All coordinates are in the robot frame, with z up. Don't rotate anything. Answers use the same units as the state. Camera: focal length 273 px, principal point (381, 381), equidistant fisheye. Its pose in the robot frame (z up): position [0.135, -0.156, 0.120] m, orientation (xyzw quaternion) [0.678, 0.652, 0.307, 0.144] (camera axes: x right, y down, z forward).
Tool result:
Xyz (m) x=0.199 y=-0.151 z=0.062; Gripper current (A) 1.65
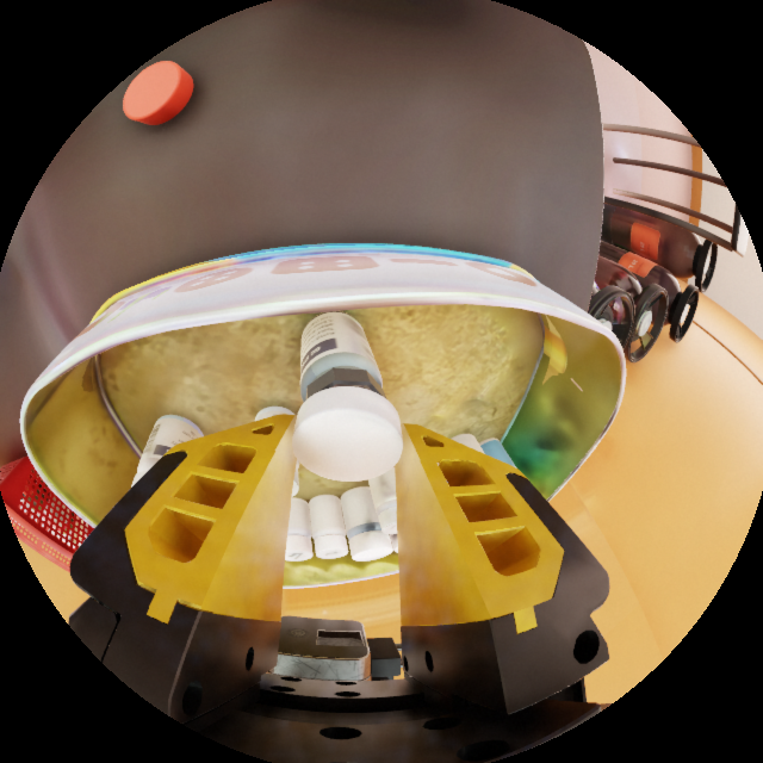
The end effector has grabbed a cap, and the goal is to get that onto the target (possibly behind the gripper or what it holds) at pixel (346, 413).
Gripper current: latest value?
1.65 A
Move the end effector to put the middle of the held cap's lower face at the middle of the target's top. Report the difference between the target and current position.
x=-0.002 y=0.000 z=-0.004
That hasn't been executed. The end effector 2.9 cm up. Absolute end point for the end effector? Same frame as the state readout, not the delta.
x=0.199 y=-0.151 z=0.091
